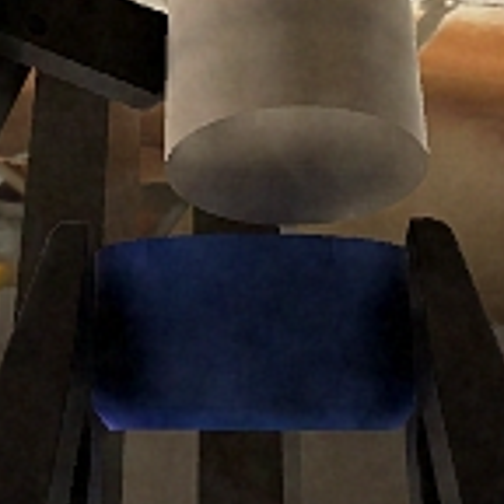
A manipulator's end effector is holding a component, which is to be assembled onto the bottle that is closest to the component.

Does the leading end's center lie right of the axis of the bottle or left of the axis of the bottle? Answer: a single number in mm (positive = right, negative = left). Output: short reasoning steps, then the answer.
Leading end at (250, 252), bottle at (295, 171)
Gap along the axis ≈ 6.2 mm
Pushed straight on, it lands at (249, 190)
Its miss has a component of 46.9 px left
Scale that way ≈ 10.76 px/mm
Offset = 46.9 / 10.76 = 4.4 mm
=> -4.4
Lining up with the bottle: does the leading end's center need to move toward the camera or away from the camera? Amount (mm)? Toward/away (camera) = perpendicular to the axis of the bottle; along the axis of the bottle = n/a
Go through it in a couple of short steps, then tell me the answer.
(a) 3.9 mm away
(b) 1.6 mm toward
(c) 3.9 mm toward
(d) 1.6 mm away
Leading end at (250, 252), bottle at (295, 171)
Gap along the axis ≈ 6.2 mm
Pushed straight on, it lands at (249, 190)
Its miss has a component of 18.7 px away from the camera
Scale that way ≈ 4.8 px/mm
Offset = 18.7 / 4.8 = 3.9 mm
=> c
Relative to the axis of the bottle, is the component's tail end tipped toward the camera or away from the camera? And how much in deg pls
away, 16°
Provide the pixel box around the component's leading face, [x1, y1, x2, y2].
[97, 231, 405, 269]
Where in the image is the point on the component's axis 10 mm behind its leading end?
(253, 368)
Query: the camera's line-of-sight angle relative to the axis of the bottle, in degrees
64°
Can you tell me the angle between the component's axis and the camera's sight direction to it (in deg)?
83°
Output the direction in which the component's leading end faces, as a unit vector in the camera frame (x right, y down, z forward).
[0.00, -0.93, 0.36]
